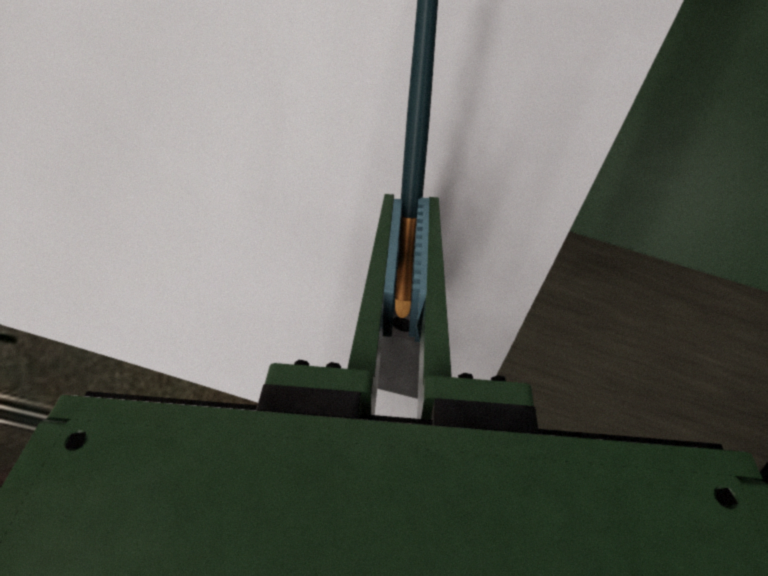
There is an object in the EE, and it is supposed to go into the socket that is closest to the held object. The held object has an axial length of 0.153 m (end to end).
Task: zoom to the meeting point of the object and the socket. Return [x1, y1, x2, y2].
[340, 260, 440, 360]
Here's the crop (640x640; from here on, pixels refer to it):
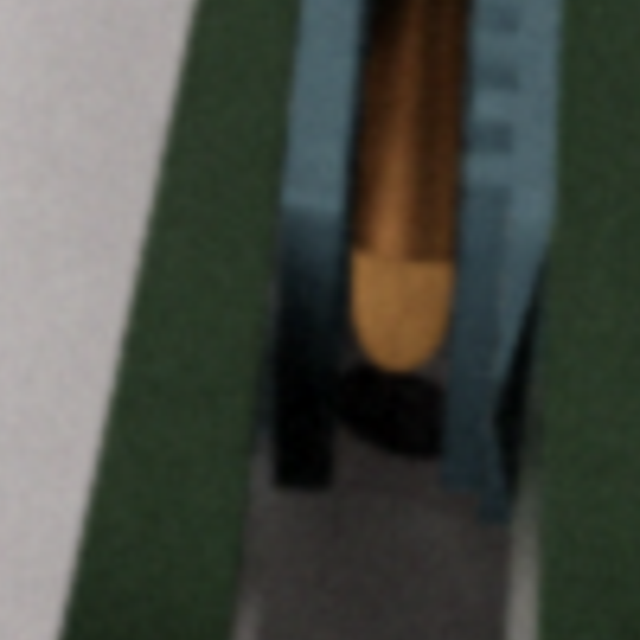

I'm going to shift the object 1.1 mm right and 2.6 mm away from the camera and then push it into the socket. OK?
Not yet. Tilt the object's tail end 14° right and 7° toward the camera, pivoting on its leading end. Then make that move, and push it straight in.

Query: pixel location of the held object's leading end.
(396,371)

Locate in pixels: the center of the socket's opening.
(399,411)

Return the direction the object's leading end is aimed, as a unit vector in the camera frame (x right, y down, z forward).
[-0.06, 0.90, 0.44]

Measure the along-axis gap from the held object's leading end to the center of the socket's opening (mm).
4.9 mm

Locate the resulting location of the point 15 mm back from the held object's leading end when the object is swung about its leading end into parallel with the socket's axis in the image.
(464,185)

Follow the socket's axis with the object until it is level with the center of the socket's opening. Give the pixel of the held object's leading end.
(375,428)
